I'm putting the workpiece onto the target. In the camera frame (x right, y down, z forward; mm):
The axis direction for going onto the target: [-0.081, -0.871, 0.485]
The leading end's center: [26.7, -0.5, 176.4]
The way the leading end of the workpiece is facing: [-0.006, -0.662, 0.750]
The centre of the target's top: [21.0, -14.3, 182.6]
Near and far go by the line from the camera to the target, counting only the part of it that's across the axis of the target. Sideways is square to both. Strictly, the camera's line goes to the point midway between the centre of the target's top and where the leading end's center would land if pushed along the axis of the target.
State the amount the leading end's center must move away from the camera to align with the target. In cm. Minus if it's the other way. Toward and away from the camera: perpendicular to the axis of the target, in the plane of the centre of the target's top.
-0.22
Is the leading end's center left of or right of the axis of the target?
right
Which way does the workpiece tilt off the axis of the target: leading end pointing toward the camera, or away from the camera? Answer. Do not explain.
away
